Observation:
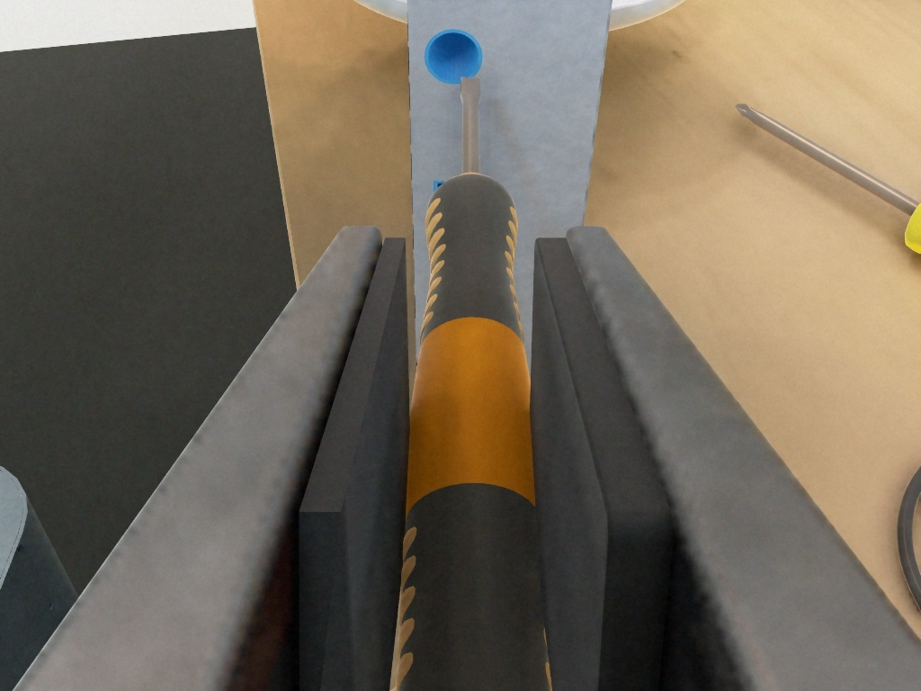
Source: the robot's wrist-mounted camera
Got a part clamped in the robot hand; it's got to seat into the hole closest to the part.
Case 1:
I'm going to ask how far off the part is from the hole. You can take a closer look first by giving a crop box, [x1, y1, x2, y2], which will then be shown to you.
[380, 0, 590, 210]
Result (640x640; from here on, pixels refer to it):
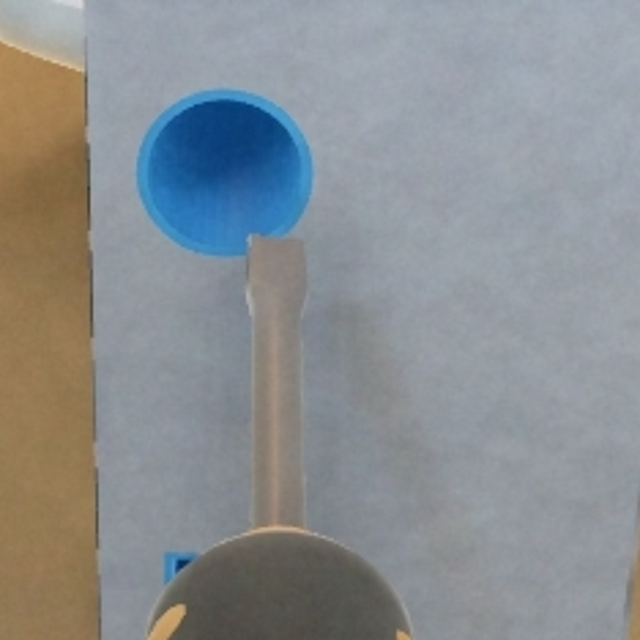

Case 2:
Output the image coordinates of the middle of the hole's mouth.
(224, 174)

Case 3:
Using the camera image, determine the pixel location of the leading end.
(276, 242)

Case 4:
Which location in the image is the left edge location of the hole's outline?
(146, 172)

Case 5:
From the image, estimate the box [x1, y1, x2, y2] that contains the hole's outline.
[147, 99, 302, 247]

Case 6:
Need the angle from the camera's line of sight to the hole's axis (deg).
26°

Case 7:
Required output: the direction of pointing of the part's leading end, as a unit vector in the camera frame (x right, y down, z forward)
[0.00, -0.67, 0.74]

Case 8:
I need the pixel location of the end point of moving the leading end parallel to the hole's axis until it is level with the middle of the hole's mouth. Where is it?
(277, 133)

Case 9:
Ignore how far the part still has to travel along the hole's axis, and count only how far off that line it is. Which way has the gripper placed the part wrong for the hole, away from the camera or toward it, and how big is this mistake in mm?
Toward the camera, 2.8 mm.

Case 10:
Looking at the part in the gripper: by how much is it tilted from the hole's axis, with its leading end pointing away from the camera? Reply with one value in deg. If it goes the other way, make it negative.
1

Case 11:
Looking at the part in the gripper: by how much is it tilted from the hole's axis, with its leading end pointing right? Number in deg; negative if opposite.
-1

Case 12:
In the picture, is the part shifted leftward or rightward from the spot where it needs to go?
It's shifted rightward.

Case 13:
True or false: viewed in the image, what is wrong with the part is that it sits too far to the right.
True
